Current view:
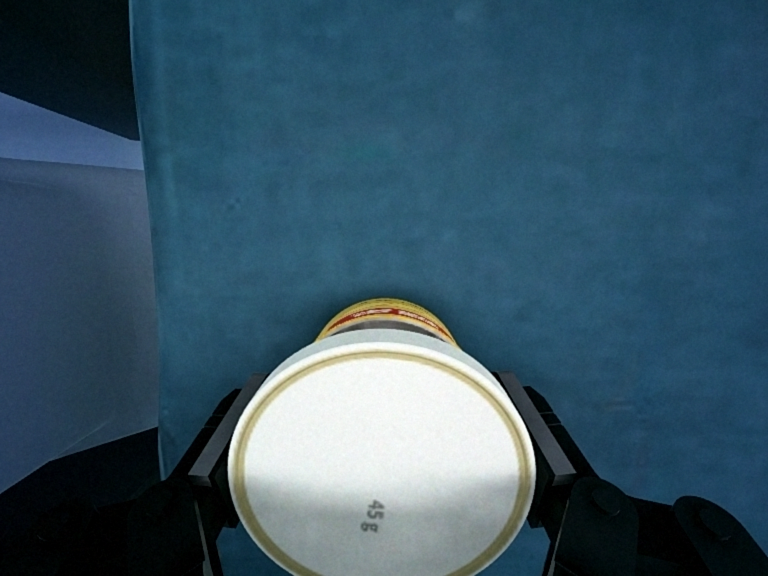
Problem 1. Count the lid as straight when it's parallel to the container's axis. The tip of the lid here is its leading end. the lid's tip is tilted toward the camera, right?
yes
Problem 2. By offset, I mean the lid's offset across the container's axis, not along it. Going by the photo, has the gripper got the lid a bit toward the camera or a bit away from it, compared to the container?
A bit toward the camera, 3 mm.
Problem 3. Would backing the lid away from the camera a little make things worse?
No
